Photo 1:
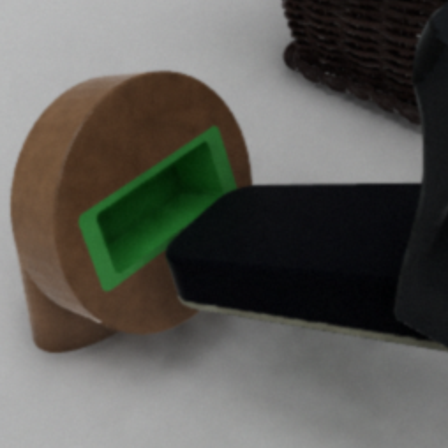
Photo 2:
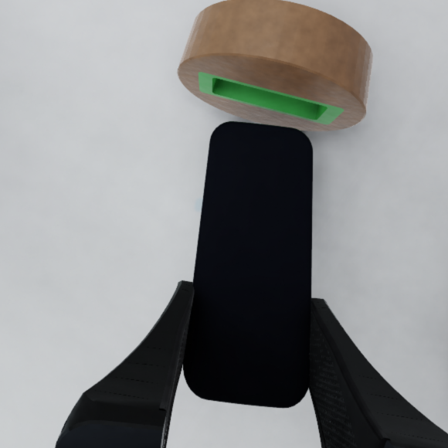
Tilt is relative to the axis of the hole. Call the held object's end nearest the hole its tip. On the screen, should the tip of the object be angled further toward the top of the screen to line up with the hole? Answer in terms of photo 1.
Yes

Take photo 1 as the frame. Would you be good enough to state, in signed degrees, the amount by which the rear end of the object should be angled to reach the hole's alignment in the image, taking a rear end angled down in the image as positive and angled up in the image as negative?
+6.4°

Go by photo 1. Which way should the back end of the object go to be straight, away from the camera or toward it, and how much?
Toward the camera, 6.5 degrees.

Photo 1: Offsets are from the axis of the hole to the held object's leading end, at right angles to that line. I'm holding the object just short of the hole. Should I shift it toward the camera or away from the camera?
I should shift it toward the camera.

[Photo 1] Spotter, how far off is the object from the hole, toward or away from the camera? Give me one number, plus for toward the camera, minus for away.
-9.2 mm

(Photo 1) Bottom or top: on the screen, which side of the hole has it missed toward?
bottom

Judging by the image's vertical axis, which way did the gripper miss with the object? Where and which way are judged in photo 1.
Down
